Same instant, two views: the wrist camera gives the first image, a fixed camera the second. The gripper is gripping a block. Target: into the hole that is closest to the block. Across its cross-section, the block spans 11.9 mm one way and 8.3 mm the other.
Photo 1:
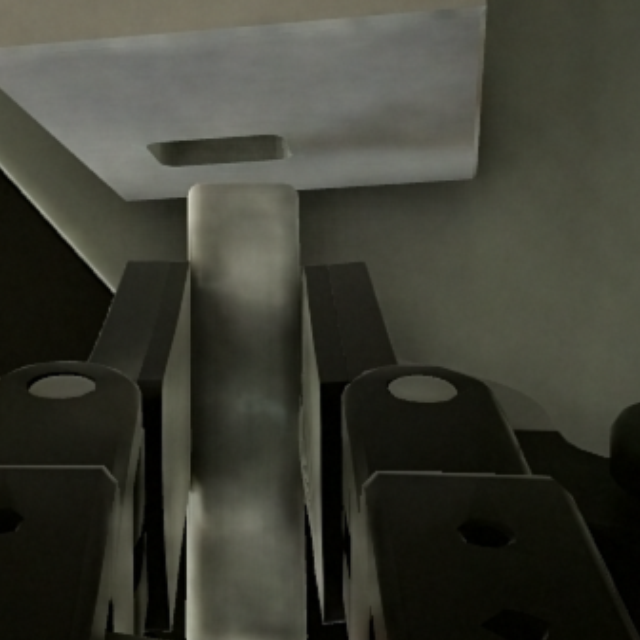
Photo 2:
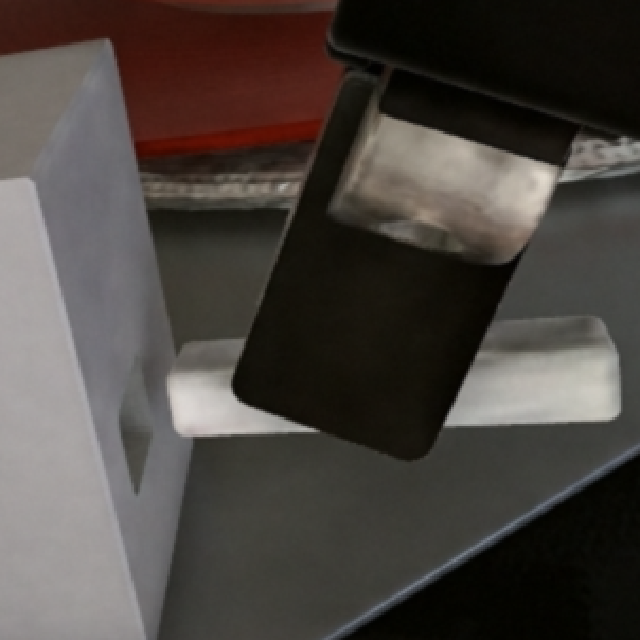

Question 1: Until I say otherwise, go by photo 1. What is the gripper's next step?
Twist the block 10° anticlockwise, as seen from its back end. Move the block 2 mm to the left and 3 mm away from the viewer. Then guide it straight in.
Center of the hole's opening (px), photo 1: (220, 151)
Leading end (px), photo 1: (242, 188)
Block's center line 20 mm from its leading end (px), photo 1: (243, 372)
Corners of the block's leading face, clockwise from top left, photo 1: (188, 179), (299, 180), (293, 196), (188, 196)
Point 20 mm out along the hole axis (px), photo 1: (226, 327)
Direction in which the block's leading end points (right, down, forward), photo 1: [0.01, -0.96, 0.29]
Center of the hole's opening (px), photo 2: (136, 423)
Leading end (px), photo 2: (176, 388)
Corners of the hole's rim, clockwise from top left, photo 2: (137, 349), (154, 427), (136, 502), (116, 419)
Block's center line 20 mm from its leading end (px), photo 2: (346, 379)
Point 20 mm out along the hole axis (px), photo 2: (304, 414)
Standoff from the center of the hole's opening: 5 mm
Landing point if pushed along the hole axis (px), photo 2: (135, 391)
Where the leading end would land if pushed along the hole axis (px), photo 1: (240, 143)
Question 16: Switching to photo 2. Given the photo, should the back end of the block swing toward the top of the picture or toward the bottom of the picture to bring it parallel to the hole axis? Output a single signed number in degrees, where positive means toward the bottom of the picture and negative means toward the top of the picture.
-1
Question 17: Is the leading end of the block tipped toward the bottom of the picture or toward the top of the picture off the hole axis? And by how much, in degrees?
1° up
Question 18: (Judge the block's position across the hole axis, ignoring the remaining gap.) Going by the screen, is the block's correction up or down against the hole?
The correction is down on the screen.
